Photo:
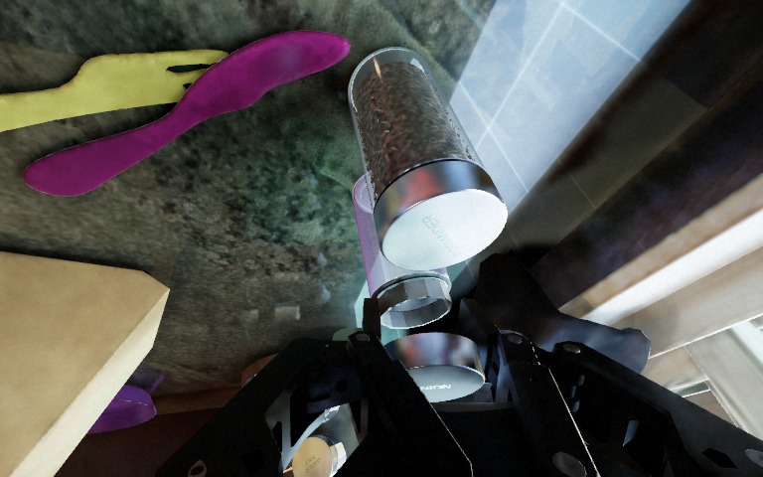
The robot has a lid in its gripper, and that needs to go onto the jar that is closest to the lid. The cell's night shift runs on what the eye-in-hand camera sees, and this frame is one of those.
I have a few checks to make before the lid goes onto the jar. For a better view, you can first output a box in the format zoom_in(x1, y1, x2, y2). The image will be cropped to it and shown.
zoom_in(300, 220, 510, 430)
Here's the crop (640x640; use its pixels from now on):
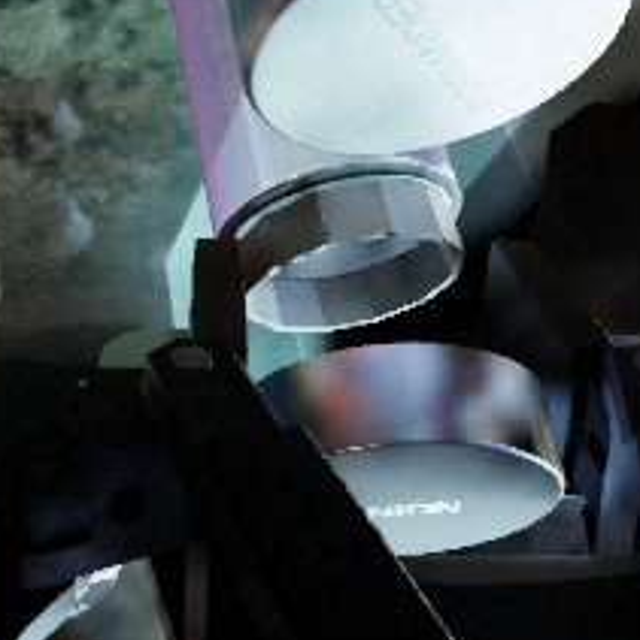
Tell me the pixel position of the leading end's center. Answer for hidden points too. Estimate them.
(386, 414)
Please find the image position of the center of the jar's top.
(354, 286)
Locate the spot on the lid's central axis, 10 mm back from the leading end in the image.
(395, 487)
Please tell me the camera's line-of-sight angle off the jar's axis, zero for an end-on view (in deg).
68.2
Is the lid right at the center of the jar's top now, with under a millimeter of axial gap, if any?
no
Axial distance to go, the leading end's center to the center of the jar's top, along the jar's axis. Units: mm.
25.0 mm
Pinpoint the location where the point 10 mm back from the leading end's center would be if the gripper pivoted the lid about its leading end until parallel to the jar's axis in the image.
(405, 488)
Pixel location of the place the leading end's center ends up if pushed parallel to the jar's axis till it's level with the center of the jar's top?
(343, 252)
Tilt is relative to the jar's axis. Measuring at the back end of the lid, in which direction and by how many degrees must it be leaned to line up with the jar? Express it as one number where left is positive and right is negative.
-7.4°
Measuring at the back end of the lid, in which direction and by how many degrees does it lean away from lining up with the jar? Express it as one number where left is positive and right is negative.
+7.4°
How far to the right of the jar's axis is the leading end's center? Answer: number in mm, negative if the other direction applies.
-0.2
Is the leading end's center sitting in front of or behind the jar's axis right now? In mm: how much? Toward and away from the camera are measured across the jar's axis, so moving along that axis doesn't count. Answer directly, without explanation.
14.3 mm in front
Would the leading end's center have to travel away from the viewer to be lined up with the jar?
yes
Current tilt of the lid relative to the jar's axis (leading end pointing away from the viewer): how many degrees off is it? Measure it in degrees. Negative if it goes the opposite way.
7.8
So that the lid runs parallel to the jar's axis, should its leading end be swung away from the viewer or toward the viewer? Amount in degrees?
7.8° toward
